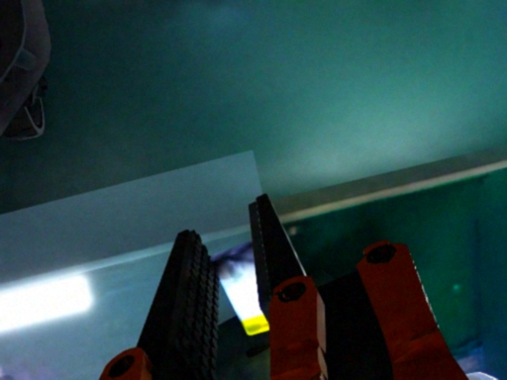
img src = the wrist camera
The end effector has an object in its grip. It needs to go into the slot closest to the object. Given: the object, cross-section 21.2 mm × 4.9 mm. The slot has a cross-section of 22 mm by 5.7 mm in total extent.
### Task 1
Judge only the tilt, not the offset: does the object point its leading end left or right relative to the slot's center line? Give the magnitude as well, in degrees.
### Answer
Right, 1°
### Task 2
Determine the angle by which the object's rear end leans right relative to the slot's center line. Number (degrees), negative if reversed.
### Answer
-1
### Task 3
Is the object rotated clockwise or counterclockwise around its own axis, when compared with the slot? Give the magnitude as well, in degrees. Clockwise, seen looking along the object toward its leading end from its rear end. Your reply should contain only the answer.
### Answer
Clockwise, 30°
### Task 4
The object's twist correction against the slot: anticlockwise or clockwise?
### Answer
The twist correction is anticlockwise.
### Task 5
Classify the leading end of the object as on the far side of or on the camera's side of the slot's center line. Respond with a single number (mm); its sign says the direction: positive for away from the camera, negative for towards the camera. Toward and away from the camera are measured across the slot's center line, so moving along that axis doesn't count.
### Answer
-2.0
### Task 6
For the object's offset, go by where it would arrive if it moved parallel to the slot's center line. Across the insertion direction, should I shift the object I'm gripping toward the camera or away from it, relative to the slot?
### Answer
I should shift it away from the camera.
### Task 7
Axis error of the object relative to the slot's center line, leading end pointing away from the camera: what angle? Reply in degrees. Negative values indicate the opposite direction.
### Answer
-4
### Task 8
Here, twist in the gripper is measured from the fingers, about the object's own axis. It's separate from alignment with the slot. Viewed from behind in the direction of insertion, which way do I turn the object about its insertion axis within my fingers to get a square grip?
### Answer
Anticlockwise
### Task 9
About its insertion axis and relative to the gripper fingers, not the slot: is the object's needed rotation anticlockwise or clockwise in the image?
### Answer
anticlockwise
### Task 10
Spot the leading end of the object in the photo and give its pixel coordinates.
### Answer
(274, 327)
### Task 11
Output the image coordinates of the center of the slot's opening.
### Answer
(273, 340)
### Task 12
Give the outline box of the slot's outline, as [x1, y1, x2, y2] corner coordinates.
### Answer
[246, 324, 300, 357]
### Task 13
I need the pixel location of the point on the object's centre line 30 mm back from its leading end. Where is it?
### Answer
(238, 255)
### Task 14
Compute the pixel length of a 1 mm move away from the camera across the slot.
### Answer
1.5
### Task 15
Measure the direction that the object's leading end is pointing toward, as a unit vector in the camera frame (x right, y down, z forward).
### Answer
[0.43, 0.89, 0.18]
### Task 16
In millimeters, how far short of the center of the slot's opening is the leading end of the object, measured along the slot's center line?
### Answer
5.8 mm
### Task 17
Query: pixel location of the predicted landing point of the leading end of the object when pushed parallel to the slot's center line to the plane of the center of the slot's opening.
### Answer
(280, 340)
